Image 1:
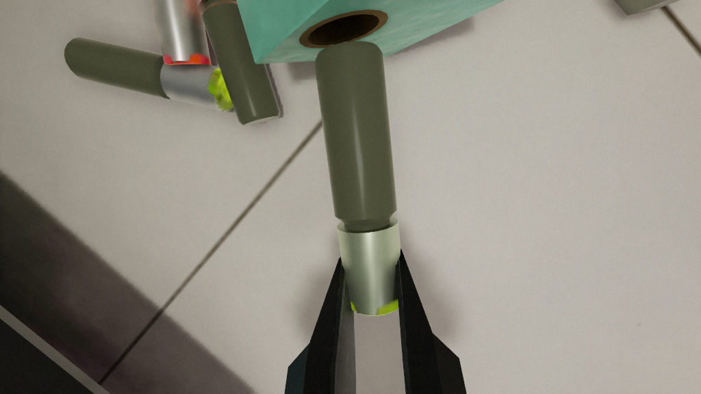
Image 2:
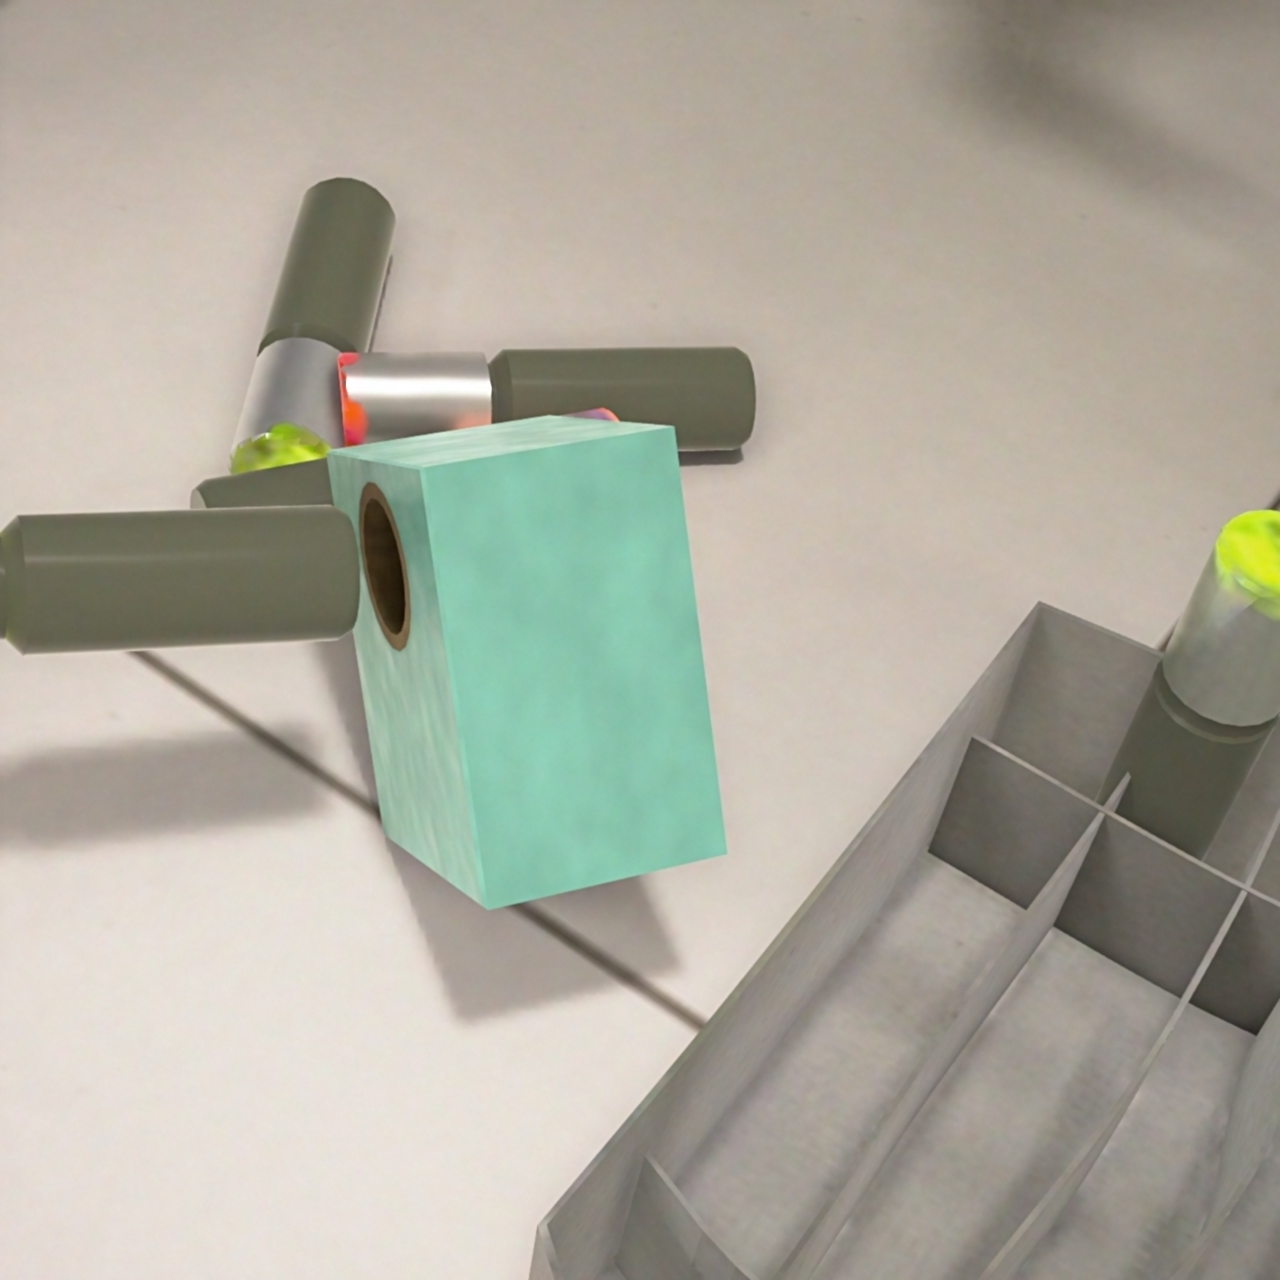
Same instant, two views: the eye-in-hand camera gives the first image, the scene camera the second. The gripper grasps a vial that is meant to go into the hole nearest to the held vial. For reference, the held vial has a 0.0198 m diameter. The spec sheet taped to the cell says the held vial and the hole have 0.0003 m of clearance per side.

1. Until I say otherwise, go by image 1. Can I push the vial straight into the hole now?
Not yet. Swing the vial's rear end 6° to the right and 4° further from the camera, pivoting on its leading end. Then guide it straight in.
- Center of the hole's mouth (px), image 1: (343, 31)
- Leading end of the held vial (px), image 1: (347, 53)
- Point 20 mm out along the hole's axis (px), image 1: (359, 103)
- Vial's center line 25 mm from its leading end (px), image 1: (357, 141)
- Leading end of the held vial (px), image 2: (346, 571)
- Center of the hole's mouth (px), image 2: (384, 566)
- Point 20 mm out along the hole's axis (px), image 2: (252, 590)
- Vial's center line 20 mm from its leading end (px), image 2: (210, 577)
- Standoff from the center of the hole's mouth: 5.8 mm
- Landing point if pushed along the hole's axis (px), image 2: (384, 565)
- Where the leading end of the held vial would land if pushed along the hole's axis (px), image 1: (343, 31)
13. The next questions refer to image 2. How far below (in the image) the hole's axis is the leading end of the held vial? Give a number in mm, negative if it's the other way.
-0.2
